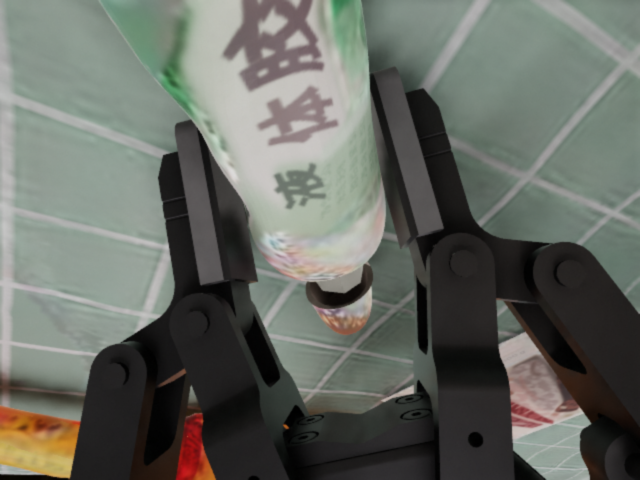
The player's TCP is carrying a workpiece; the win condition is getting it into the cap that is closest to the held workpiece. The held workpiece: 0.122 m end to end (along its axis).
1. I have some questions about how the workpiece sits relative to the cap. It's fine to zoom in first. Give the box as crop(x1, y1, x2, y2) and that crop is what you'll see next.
crop(170, 100, 470, 400)
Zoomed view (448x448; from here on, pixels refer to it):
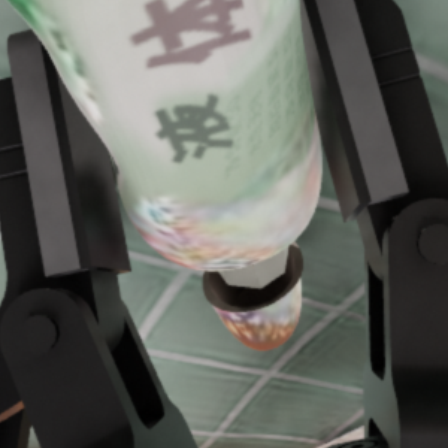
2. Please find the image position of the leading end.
(252, 251)
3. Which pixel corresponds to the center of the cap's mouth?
(251, 270)
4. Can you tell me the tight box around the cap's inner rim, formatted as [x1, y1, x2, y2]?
[209, 236, 294, 307]
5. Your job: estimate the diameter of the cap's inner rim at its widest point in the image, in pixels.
88
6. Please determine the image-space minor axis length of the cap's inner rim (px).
68
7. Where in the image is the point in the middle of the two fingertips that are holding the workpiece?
(186, 52)
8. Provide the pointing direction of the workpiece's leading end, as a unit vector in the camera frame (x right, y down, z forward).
[0.22, 0.55, 0.81]
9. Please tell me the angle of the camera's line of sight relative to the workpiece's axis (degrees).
32
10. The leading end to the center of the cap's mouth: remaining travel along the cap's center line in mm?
3.0 mm
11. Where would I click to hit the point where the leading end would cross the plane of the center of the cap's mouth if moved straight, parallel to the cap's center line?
(255, 259)
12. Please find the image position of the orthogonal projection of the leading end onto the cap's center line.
(248, 262)
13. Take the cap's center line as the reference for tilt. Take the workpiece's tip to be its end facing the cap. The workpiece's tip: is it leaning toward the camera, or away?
away
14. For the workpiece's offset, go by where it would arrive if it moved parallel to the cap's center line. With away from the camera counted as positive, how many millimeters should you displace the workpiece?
-2.4 mm
